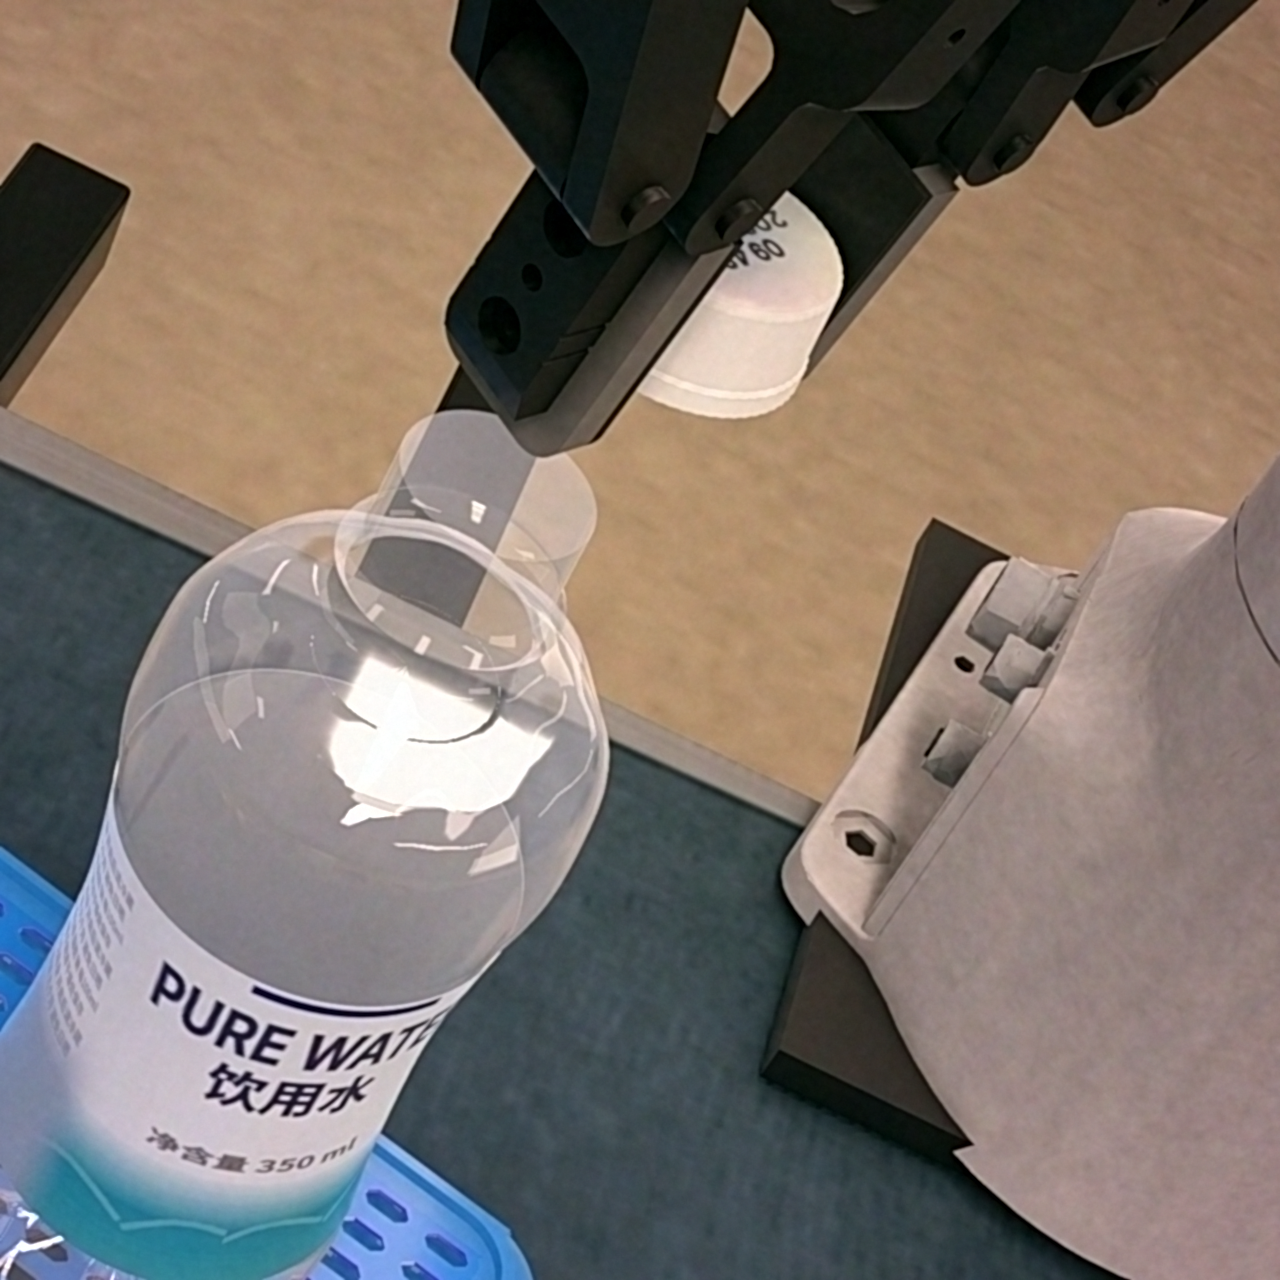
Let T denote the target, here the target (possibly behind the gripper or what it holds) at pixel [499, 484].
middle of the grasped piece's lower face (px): (676, 327)
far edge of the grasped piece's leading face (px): (708, 263)
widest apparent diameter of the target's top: 212 px
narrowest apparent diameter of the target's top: 132 px
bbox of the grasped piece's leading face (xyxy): [551, 240, 799, 419]
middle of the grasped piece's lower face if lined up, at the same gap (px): (588, 309)
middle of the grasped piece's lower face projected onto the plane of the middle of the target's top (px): (584, 499)
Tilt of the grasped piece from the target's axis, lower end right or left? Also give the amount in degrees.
right, 1°
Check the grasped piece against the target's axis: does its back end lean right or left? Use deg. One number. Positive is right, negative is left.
-1
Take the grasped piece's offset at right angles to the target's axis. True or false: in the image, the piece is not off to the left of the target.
True
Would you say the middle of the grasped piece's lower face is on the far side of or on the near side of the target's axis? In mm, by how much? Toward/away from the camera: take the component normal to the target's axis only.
far side, 5 mm
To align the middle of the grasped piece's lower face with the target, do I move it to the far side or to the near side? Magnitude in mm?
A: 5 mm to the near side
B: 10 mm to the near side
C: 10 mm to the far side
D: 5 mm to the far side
A
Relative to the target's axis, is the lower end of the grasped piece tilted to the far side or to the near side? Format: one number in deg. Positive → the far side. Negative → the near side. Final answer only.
-1
